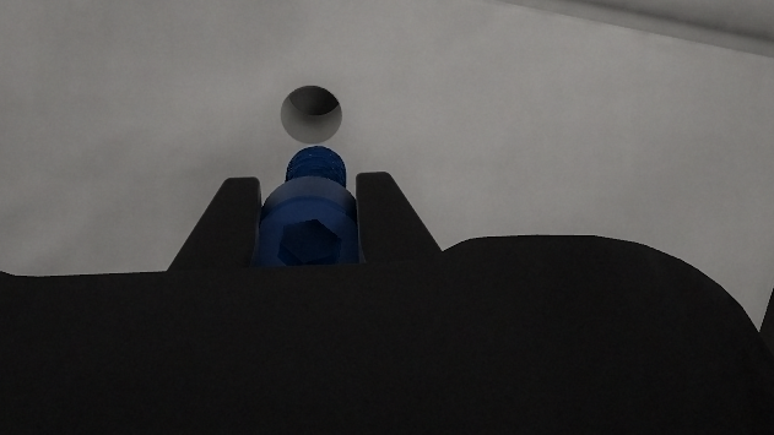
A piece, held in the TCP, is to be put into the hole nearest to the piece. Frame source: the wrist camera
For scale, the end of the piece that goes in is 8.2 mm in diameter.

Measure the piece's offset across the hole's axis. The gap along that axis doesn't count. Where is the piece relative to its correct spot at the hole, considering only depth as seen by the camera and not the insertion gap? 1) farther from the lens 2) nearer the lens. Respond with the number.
1
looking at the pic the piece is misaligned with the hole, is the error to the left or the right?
to the right
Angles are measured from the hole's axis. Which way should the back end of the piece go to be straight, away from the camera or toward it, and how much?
Away from the camera, 2 degrees.
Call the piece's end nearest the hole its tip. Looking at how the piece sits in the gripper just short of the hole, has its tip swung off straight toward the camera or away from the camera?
Its tip has swung 2° away from the camera.
